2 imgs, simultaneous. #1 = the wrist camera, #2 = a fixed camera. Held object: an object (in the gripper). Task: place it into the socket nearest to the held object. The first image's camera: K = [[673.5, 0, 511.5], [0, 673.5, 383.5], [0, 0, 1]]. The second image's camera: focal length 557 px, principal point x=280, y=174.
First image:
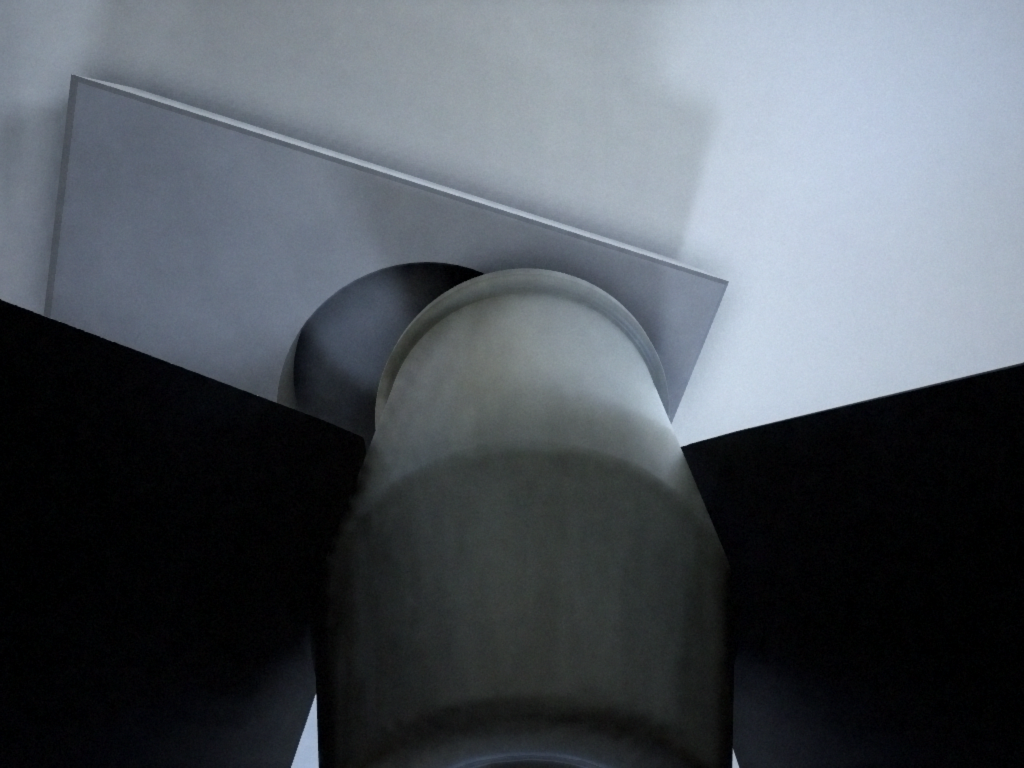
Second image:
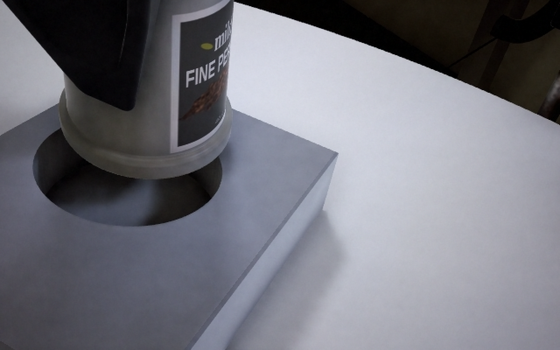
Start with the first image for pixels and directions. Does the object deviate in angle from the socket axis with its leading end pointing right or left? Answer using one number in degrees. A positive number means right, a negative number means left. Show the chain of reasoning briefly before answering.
Leading end at x=521, y=411
50 mm back along its center line: x=531, y=628
If it were straight, that would be at x=611, y=612
The difference has a component of 81.3 px left
At about 10.94 px/mm, that's 81.3 / 10.94 = 7.4 mm
Its rear end leans asin(7.4 / 50) = 9° that way, so its leading end points right
Answer: 9
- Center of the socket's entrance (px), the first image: x=426, y=411
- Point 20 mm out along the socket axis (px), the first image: x=431, y=465
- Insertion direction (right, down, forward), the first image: [-0.15, -0.33, 0.93]
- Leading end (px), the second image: x=148, y=120
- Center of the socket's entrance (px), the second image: x=131, y=163
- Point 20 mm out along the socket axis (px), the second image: x=131, y=98
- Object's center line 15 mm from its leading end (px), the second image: x=148, y=78
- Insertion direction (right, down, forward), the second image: [-0.17, 0.77, 0.61]
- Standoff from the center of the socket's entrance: 3.9 mm
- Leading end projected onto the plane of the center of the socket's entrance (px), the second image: x=147, y=132
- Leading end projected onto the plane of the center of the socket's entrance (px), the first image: x=517, y=403

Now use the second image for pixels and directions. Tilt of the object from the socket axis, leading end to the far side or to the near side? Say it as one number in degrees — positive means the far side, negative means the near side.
8

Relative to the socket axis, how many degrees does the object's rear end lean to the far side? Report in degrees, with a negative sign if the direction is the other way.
-8
